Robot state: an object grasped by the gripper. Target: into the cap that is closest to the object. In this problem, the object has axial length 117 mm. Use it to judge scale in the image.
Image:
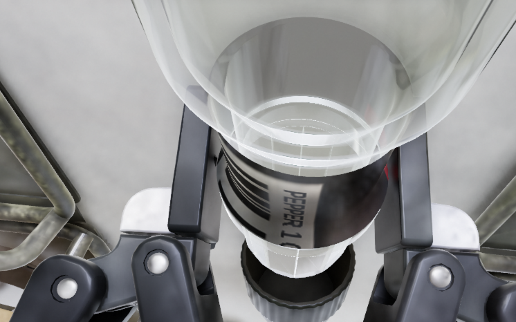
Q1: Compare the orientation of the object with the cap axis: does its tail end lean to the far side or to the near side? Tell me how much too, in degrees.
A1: near side, 13 degrees

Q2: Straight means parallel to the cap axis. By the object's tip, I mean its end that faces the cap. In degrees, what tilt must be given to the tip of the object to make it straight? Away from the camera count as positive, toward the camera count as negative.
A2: -13°

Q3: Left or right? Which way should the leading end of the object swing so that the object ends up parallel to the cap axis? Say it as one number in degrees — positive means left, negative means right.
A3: -1

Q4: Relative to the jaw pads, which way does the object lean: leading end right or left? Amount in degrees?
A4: right, 1 degree

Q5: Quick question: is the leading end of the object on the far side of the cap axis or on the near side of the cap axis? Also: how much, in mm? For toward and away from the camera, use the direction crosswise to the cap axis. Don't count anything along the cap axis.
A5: far side, 5.7 mm

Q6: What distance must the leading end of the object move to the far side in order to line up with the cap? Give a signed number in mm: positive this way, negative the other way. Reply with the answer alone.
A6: -5.7

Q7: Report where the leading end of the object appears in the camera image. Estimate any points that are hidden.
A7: (296, 229)

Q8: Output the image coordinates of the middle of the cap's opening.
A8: (297, 253)

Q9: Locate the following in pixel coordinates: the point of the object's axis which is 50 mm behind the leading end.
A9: (304, 149)

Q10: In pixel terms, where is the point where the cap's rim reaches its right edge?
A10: (350, 256)

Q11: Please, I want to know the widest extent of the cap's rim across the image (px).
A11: 104 px

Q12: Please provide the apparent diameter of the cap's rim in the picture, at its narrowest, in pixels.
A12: 90 px

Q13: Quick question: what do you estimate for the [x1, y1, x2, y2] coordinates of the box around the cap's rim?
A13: [245, 211, 349, 302]

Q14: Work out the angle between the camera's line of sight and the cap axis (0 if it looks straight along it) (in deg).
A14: 31 degrees

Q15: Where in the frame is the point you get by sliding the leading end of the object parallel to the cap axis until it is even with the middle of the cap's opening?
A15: (296, 240)
